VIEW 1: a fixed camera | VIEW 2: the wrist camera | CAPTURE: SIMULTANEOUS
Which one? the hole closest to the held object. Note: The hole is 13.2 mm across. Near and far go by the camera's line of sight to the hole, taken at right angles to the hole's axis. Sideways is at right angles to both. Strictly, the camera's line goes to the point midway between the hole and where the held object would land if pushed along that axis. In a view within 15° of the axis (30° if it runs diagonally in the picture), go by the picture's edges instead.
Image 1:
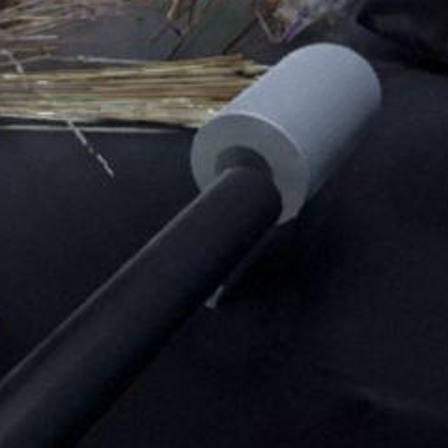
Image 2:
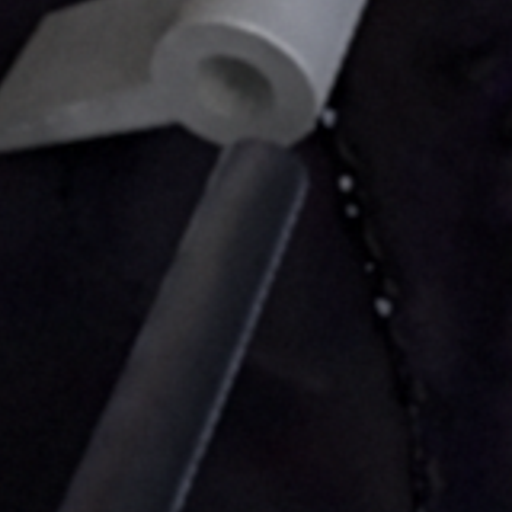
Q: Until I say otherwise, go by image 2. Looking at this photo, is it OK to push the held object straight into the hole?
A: No. Move the held object 9 mm left. Then slide it straight in.
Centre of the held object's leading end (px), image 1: [247, 199]
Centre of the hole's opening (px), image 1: [242, 175]
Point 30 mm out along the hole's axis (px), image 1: [147, 267]
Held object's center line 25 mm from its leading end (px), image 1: [154, 294]
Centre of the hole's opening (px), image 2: [232, 88]
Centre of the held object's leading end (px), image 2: [265, 168]
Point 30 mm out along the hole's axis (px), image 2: [159, 241]
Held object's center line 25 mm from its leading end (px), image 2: [207, 305]
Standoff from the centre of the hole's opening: 11 mm
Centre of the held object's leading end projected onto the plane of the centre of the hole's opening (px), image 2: [289, 112]
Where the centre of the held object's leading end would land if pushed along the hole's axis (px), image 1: [282, 164]
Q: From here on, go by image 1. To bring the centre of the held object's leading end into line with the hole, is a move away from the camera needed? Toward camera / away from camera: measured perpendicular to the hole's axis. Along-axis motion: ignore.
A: Yes
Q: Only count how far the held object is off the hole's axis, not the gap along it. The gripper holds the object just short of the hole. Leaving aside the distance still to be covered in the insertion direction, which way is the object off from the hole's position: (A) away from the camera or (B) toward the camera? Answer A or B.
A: B
